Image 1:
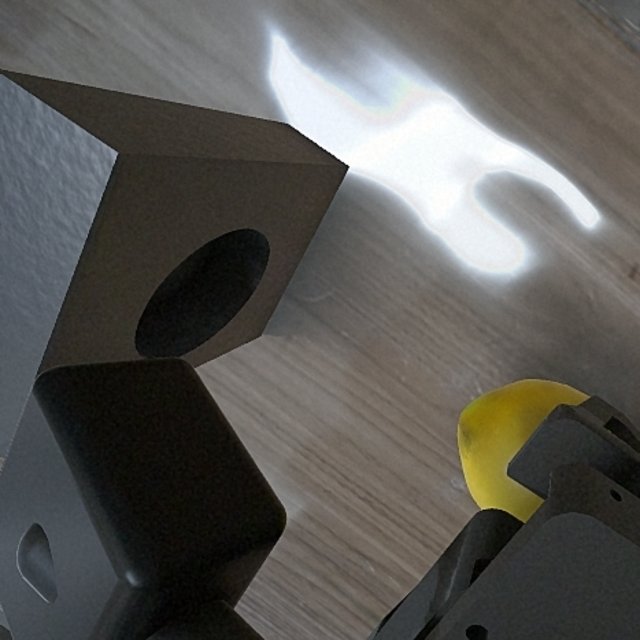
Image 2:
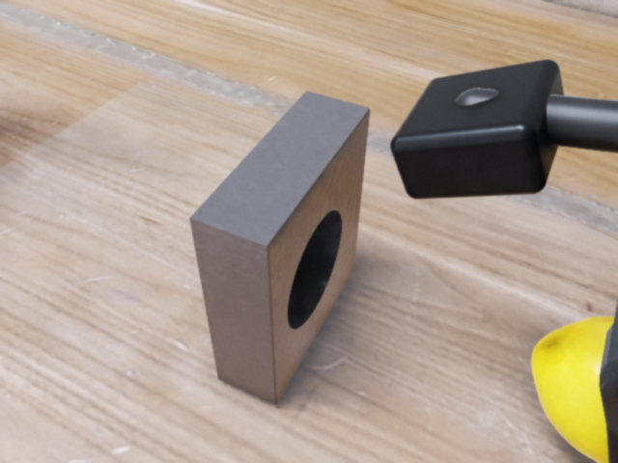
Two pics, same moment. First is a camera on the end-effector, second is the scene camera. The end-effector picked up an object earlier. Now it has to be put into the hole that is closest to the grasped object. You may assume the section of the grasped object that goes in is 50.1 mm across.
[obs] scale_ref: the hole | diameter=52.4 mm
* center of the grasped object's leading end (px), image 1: (461, 413)
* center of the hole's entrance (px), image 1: (210, 295)
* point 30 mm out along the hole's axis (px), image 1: (287, 346)
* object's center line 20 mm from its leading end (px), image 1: (509, 439)
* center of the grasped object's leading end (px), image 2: (534, 347)
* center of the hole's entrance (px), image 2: (316, 269)
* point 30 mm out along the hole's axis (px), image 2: (384, 295)
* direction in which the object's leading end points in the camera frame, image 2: [-0.88, -0.45, 0.17]
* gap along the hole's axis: 90 mm
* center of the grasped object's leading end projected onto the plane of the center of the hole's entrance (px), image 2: (325, 270)
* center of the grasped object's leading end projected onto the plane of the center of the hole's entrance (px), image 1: (242, 266)
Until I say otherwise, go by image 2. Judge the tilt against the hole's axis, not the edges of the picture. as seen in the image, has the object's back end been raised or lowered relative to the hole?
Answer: it's been lowered.
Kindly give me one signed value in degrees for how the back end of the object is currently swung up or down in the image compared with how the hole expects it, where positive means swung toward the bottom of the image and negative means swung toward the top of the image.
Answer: +7°
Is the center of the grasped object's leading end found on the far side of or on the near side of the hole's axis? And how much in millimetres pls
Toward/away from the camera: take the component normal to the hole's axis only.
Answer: far side, 14 mm
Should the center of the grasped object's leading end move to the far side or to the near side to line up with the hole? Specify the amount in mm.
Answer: near side, 14 mm
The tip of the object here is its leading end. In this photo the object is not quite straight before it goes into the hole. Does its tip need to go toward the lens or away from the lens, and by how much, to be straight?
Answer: Away from the lens, 8°
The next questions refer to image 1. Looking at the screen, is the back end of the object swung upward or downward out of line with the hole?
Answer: upward
